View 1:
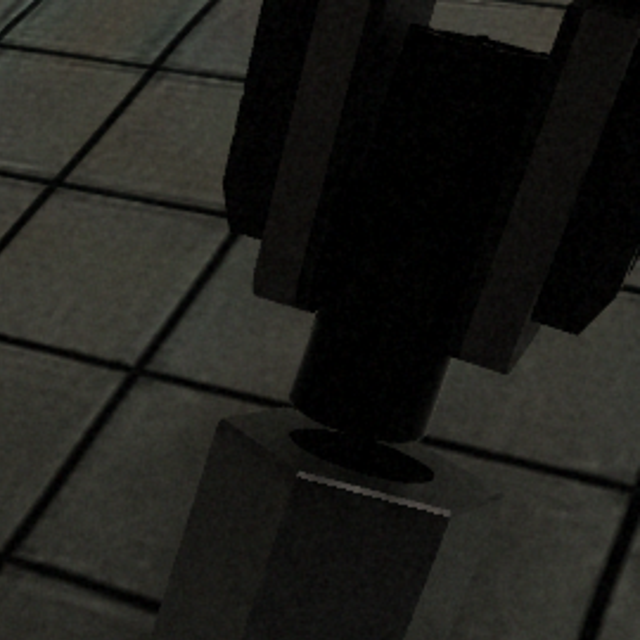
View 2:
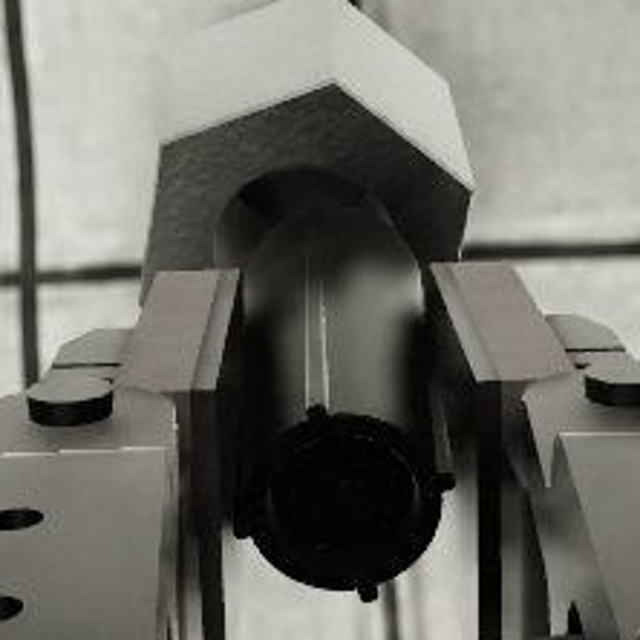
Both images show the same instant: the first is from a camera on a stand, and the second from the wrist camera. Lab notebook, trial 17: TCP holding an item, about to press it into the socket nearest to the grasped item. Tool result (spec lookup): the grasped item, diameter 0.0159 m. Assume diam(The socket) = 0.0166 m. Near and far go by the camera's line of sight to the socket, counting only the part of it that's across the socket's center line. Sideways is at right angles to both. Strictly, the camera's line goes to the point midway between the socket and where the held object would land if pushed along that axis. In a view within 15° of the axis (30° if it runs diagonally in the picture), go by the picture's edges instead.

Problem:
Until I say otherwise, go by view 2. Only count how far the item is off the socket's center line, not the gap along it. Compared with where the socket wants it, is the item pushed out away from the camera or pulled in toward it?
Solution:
Pushed out

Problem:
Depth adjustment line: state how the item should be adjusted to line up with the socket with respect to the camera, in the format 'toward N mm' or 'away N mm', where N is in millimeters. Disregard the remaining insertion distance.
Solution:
toward 2.4 mm

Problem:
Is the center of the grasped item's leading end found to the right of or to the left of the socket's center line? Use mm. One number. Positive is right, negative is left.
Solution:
2.3

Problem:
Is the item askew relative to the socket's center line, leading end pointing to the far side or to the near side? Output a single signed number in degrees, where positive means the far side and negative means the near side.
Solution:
5
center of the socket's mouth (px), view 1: (361, 454)
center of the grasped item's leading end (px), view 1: (356, 415)
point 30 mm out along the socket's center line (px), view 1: (454, 192)
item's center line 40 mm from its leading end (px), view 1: (479, 57)
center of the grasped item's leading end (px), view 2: (332, 289)
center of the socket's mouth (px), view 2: (304, 250)
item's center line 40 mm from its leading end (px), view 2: (342, 496)
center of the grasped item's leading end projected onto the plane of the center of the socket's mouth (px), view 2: (331, 272)
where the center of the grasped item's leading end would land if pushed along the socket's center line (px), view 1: (346, 444)

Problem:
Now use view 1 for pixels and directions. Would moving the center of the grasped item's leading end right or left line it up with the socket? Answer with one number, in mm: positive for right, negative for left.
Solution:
2.0

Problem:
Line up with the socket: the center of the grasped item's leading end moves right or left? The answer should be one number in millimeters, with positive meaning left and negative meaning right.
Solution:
-2.0
